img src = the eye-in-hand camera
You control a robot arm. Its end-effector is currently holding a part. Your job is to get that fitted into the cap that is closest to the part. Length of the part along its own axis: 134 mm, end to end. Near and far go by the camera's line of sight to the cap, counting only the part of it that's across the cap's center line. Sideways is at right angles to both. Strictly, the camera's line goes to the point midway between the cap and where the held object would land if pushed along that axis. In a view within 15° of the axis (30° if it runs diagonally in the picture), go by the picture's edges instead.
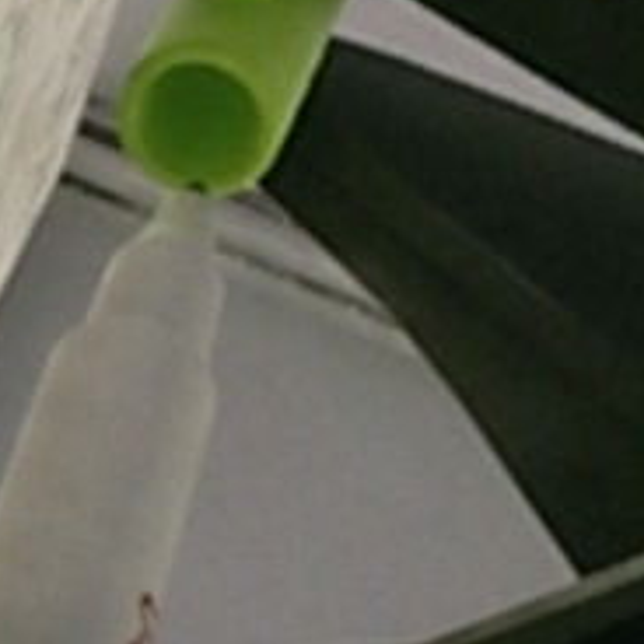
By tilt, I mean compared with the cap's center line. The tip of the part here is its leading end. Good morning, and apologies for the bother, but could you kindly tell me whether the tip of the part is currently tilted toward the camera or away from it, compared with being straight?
Toward

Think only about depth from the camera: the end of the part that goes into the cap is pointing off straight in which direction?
Toward the camera

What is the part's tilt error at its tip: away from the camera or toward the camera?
The tip is off by 7° toward the camera.

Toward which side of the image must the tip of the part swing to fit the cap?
Right

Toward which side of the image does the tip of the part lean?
Left

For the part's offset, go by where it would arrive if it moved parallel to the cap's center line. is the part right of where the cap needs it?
yes

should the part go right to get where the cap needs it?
no

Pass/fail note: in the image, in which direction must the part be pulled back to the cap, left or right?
Left

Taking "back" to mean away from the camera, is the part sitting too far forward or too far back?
too far back

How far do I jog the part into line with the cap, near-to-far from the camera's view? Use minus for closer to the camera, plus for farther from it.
-2.9 mm
